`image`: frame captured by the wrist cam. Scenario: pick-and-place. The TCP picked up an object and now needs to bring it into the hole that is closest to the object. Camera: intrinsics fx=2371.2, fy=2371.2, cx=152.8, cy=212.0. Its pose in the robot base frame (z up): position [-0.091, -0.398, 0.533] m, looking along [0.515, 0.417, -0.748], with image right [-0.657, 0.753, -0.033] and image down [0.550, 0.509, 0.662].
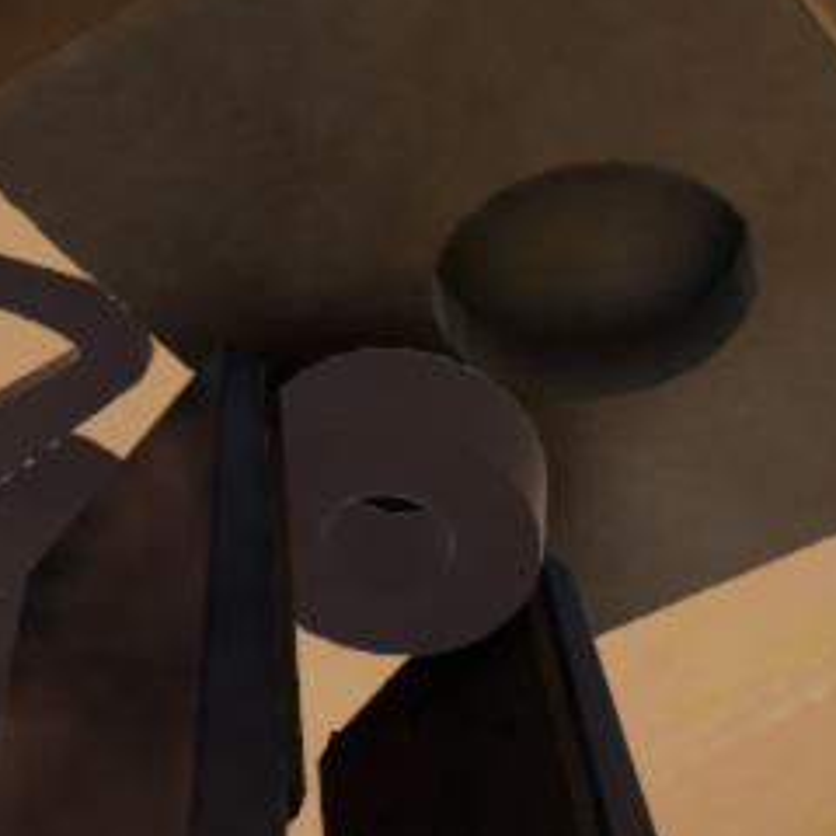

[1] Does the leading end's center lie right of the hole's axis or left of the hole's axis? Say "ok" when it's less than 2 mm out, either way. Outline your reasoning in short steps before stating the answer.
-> Leading end at (397, 461), hole at (594, 285)
Gap along the axis ≈ 3.4 mm
Pushed straight in, it lands at (395, 430)
Its miss has a component of 212.3 px left
Scale that way ≈ 13.14 px/mm
Offset = 212.3 / 13.14 = 16.2 mm
Answer: Left

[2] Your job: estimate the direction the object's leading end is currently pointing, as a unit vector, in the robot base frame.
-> [0.00, 0.17, -0.99]

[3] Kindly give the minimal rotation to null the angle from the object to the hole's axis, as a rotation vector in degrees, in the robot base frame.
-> [-10, 0, 0]

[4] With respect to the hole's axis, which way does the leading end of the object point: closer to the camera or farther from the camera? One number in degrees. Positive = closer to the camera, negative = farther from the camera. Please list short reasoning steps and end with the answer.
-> If it were straight, the object would be seen about 48° from end-on
It's seen about 41° from end-on
Its rear end leans 48 - 41 = 7° closer to the camera, so its leading end points farther from the camera
Answer: -7

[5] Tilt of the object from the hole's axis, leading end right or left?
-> Right

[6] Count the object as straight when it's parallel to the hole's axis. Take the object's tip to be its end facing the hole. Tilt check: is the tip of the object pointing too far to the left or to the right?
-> right

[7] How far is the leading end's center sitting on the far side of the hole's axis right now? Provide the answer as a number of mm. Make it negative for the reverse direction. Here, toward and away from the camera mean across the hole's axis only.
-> 13.6

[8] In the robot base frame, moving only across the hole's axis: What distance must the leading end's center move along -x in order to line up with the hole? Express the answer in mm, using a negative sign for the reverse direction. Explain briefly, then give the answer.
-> Move right ≈ 16.2 mm, along [-0.77, 0.63, 0.00]
Move farther from the camera ≈ -13.6 mm, along [0.63, 0.77, 0.00]
x: 16.2 × -0.77 + -13.6 × 0.63 = -21.0 mm
Answer: 21.0

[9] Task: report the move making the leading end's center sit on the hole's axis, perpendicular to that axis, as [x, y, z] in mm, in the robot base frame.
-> [-21.1, -0.3, 0.0]
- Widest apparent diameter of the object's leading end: 297 px
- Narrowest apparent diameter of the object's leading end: 223 px
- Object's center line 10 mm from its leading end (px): (387, 549)
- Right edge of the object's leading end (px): (546, 459)
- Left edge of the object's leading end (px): (252, 464)
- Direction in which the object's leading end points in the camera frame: [0.16, -0.57, 0.81]
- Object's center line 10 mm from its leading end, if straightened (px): (403, 560)
